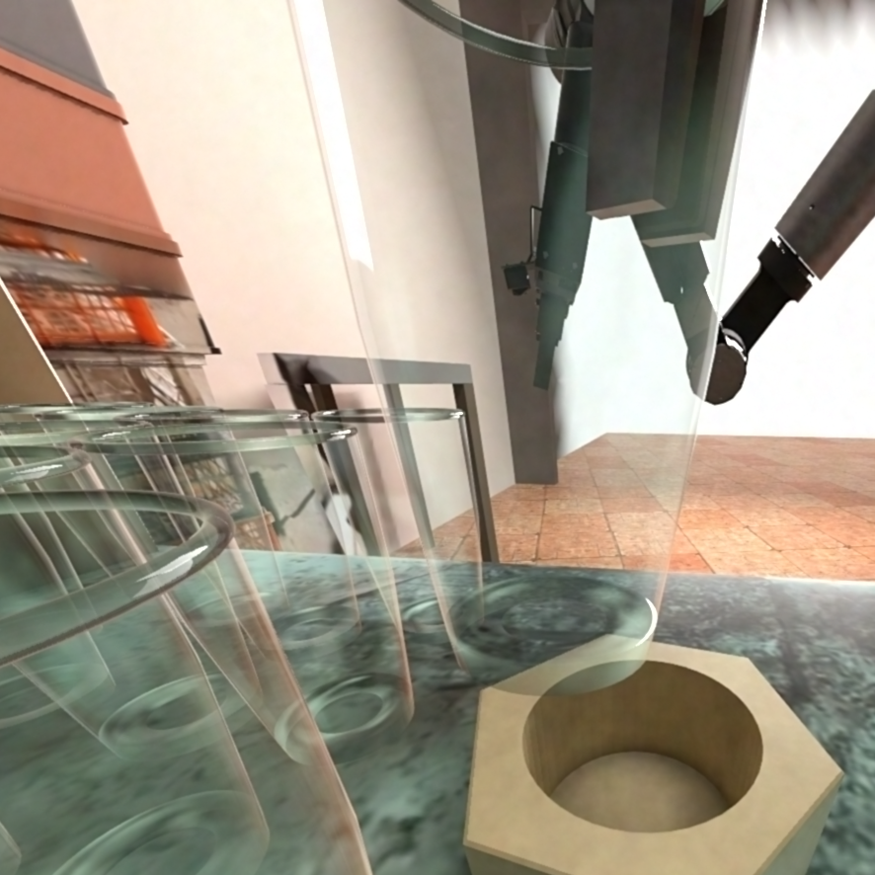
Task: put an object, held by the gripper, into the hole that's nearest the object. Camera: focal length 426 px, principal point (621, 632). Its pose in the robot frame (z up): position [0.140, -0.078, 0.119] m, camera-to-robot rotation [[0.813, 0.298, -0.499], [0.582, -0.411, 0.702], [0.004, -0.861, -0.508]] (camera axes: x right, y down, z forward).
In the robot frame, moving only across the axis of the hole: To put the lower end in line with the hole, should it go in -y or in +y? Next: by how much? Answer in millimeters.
+y, 7.4 mm
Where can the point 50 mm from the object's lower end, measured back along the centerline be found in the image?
(547, 401)
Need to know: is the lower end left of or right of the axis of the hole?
Left
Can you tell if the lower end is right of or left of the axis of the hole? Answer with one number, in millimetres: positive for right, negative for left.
-20.4
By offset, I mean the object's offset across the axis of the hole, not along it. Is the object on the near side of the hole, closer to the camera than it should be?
No
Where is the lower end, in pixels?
(555, 639)
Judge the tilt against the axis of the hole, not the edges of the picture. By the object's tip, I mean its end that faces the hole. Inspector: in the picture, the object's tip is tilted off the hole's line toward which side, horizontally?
Left
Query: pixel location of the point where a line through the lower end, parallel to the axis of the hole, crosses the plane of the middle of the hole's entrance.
(561, 710)
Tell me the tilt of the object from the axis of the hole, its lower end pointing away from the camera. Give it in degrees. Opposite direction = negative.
-2
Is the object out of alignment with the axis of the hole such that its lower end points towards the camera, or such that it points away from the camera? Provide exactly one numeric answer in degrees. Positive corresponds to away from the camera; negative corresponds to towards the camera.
-2
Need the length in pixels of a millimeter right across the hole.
3.9
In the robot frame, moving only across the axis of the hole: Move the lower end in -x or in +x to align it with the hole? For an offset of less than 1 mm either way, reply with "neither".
+x
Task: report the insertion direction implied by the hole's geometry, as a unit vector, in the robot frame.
[0.00, 0.00, -1.00]
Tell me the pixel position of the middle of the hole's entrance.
(641, 725)
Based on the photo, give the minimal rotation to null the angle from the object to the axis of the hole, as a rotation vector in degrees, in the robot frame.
[3, 0, 0]
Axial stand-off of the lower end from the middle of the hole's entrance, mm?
21.9 mm
